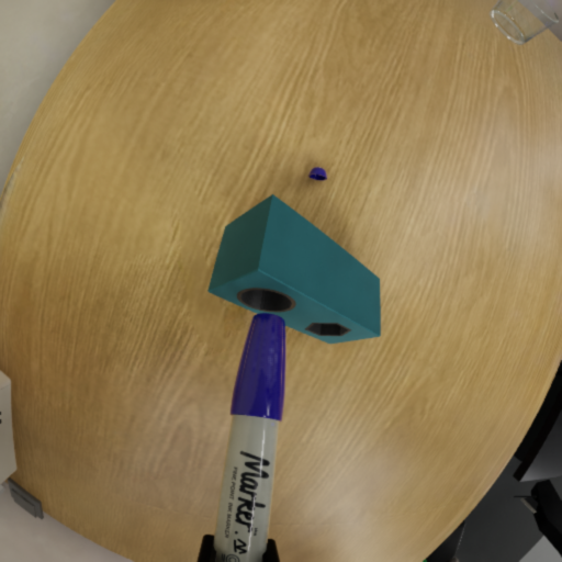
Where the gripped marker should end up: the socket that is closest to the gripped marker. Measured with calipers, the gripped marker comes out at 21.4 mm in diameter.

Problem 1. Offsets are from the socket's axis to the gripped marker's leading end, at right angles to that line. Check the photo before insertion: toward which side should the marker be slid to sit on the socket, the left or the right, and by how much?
The left, 2.6 mm
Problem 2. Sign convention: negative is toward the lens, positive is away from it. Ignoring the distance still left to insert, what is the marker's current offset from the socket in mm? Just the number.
-5.8
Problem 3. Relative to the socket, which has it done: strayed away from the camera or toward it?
toward
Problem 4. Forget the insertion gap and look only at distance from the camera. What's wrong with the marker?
Too close to the camera.
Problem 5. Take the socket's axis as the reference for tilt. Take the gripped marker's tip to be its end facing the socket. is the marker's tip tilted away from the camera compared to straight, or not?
yes
